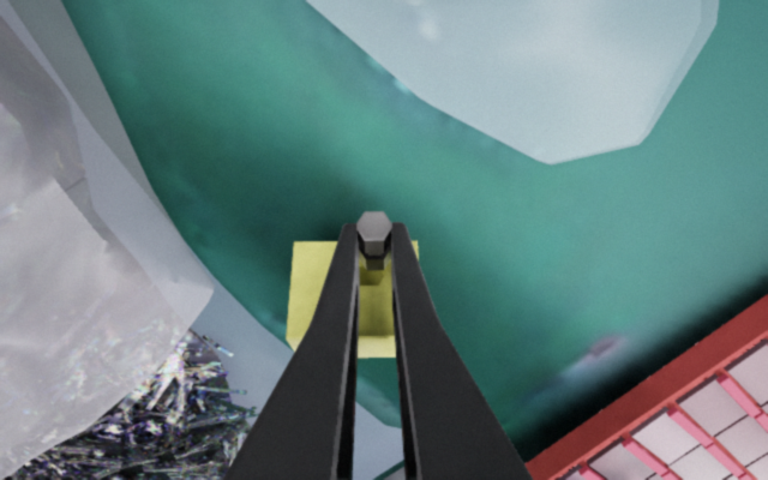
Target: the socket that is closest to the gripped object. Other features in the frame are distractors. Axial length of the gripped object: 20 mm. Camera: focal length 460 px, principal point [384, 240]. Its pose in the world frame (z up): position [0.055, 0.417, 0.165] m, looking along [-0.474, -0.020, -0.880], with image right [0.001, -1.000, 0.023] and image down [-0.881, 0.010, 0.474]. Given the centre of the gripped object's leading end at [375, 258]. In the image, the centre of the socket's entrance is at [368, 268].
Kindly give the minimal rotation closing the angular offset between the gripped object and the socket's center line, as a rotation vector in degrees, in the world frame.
[0, 0, -1]
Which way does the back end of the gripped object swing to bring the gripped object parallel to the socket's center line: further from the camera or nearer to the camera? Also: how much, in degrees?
Nearer, 1 degree
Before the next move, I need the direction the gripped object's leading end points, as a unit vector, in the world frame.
[-0.83, -0.01, -0.56]
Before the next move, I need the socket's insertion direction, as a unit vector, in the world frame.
[-0.82, 0.00, -0.57]
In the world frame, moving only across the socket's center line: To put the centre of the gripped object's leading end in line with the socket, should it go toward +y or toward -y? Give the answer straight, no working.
+y
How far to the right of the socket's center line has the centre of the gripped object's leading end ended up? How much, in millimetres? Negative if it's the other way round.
2.2
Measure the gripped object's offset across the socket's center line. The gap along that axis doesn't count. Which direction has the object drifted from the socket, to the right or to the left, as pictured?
It has drifted to the right.
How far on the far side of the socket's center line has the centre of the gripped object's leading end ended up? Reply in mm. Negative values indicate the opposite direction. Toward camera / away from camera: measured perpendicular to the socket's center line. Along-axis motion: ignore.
-1.7
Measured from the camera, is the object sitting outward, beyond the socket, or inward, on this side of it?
Inward
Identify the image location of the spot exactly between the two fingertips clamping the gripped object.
[374, 233]
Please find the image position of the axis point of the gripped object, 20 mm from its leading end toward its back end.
[374, 224]
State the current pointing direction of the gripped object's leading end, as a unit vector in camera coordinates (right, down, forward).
[0.00, 0.46, 0.89]
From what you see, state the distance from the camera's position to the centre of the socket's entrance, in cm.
14.7 cm
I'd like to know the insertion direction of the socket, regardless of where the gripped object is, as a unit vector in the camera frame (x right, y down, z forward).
[-0.01, 0.46, 0.89]
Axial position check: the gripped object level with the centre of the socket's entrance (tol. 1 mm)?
No
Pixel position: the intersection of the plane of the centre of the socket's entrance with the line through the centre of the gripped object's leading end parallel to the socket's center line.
[375, 273]
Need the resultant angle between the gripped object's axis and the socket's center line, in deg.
1 degree
